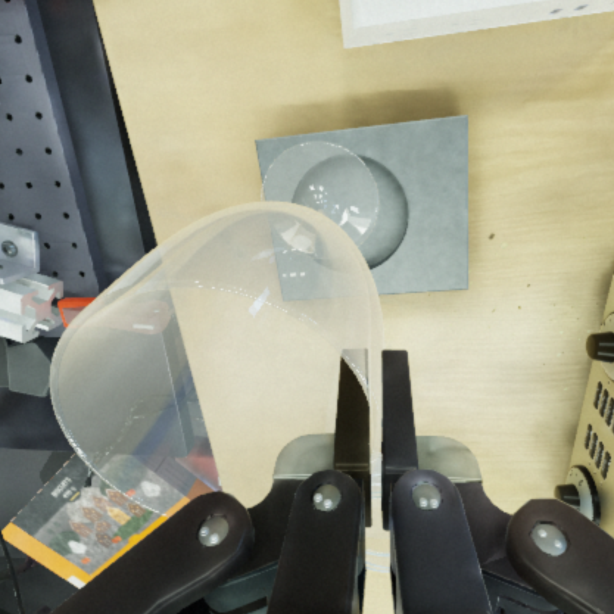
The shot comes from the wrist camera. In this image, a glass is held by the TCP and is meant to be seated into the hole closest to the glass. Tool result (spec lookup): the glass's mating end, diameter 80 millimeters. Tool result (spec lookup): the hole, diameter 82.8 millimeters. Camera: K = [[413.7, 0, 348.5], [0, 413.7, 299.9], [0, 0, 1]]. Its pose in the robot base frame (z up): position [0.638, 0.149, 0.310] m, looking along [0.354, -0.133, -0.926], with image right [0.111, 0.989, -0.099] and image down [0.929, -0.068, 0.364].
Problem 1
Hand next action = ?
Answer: Tilt the glass's back end 2 deg left and 6 deg up in the image, pivoting on its leading end. Shift the glass 19.1 mm right and 9.8 mm down in the image. Then push it straight in.
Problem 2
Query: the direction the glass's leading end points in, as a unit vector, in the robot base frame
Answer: [-0.12, -0.03, -0.99]
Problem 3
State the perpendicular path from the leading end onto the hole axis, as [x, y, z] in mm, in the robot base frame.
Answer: [11.9, 17.8, 0.0]
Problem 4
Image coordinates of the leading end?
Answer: (319, 203)
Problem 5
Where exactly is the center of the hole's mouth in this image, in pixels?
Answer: (348, 216)
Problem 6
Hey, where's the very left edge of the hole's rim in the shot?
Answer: (290, 215)
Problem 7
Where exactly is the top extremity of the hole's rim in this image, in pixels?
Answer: (348, 153)
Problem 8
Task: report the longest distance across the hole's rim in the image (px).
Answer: 120 px
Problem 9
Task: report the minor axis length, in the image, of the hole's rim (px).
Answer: 117 px
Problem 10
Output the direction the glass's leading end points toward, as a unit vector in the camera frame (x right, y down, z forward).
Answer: [0.06, -0.47, 0.88]
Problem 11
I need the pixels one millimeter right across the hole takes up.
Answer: 1.4
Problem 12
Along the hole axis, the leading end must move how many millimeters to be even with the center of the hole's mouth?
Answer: Can't tell exactly when looking along the axis: probably 0 to 24 mm. A look from the side would help.
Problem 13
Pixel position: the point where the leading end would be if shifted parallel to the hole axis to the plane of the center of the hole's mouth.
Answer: (321, 201)
